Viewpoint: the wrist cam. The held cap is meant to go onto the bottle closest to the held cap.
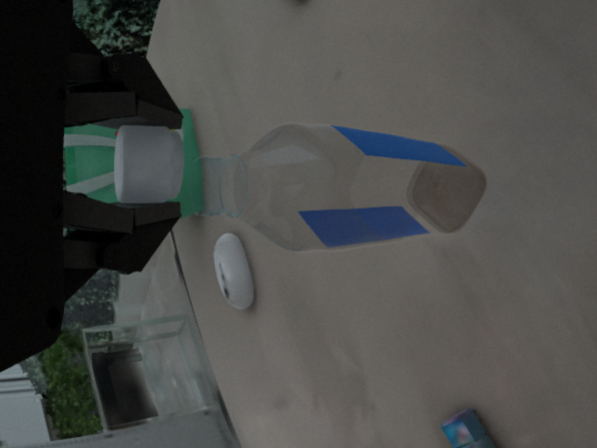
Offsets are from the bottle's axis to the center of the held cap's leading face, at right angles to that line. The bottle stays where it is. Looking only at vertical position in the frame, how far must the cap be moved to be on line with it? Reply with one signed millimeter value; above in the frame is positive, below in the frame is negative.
-9.1 mm
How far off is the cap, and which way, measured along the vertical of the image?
9.1 mm toward the top
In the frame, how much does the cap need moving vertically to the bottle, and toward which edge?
9.1 mm, toward the bottom edge
